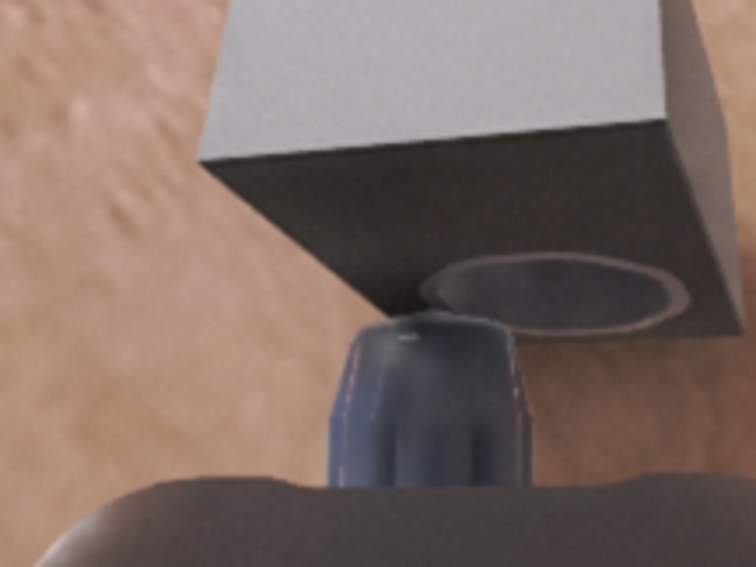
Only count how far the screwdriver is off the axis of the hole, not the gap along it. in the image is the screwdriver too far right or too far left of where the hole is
too far left
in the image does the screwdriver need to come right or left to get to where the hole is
right
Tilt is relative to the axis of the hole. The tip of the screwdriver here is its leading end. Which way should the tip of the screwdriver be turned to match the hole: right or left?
Right
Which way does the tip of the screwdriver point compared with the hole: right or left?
Left
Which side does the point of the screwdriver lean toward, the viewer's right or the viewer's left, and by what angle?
The viewer's left, 2°
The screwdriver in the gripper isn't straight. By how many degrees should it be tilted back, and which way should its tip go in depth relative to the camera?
16°, tip away from the camera
